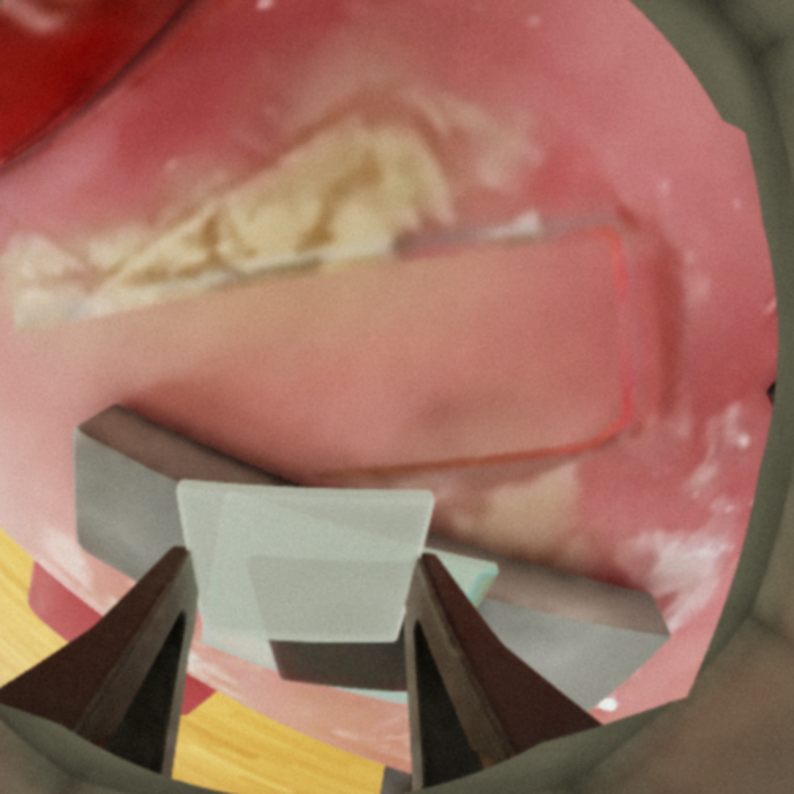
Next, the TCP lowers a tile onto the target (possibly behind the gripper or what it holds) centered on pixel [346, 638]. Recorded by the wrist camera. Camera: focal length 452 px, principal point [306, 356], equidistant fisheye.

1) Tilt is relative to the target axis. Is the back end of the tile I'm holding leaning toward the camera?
No.
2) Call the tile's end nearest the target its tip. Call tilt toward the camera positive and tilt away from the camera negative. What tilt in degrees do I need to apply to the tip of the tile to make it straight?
-4°
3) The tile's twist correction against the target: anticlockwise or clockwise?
The twist correction is anticlockwise.
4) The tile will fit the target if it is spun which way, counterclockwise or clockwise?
counterclockwise
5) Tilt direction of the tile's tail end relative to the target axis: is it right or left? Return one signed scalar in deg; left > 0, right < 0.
-13
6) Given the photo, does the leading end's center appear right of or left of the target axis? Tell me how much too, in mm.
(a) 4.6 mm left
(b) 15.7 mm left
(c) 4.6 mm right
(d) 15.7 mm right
b
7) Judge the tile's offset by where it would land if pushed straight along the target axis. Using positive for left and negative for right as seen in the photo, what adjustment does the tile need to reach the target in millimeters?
-15.7 mm
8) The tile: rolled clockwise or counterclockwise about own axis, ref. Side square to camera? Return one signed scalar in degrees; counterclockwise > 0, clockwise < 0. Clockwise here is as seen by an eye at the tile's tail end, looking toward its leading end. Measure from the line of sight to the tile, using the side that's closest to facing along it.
1
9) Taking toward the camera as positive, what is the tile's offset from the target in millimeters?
29.5 mm
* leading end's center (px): [302, 572]
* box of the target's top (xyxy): [245, 560, 438, 692]
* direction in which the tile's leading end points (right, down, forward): [0.03, -0.36, 0.93]
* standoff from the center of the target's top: 8.2 mm
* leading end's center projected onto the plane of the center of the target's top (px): [310, 551]
